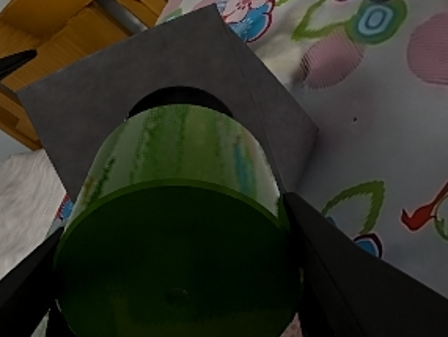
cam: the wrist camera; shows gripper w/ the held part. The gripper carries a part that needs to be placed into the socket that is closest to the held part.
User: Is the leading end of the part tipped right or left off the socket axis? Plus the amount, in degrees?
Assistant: 1° right
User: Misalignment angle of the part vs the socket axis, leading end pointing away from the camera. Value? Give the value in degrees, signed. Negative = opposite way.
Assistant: -5
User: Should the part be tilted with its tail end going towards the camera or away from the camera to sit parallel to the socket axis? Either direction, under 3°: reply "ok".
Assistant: Towards
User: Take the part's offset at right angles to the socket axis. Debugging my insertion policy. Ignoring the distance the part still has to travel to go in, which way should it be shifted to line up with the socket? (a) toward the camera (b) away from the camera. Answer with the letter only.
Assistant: b
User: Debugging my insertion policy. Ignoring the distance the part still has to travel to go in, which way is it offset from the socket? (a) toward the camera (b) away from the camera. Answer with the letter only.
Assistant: a
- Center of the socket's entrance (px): (180, 146)
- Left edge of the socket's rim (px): (119, 145)
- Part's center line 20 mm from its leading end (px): (179, 230)
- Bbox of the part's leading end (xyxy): [89, 105, 272, 268]
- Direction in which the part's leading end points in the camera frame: [0.06, -0.54, 0.84]
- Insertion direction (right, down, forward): [0.05, -0.46, 0.89]
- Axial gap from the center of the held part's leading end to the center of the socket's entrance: 71.3 mm
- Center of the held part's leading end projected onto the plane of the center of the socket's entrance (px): (182, 131)
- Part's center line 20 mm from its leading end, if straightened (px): (180, 224)
